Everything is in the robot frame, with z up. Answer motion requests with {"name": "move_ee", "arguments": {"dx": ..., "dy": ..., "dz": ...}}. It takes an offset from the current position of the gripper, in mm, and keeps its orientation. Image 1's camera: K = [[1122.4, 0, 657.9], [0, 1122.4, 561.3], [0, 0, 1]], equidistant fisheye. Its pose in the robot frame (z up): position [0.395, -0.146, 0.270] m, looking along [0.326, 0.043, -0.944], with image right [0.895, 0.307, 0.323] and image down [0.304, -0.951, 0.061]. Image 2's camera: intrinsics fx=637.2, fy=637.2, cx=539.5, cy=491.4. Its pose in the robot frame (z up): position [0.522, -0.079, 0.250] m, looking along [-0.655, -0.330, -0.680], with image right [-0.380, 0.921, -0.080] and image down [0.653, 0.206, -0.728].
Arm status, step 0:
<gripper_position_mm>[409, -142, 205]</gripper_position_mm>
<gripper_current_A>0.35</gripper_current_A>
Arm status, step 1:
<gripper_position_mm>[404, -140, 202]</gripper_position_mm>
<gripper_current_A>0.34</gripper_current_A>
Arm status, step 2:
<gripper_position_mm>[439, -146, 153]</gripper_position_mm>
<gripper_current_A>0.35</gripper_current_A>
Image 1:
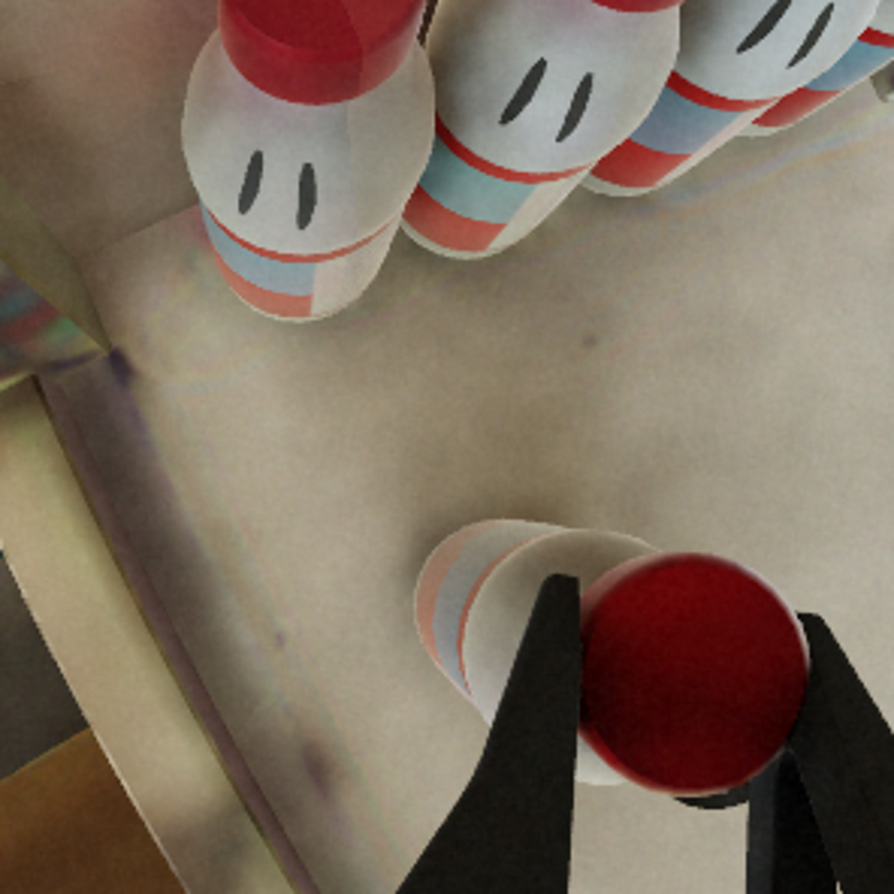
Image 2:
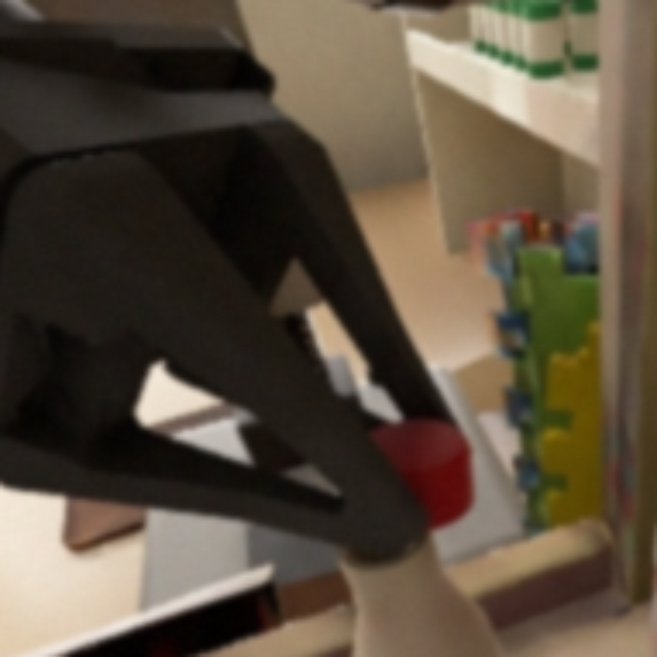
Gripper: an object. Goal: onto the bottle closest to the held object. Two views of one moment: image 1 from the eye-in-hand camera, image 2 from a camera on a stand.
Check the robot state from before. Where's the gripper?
[439, -146, 153]
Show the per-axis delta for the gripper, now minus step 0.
[30, -4, -52]
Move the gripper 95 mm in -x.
{"name": "move_ee", "arguments": {"dx": -95, "dy": 0, "dz": 0}}
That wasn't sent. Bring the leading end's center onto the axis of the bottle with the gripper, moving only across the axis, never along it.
{"name": "move_ee", "arguments": {"dx": 10, "dy": -5, "dz": 0}}
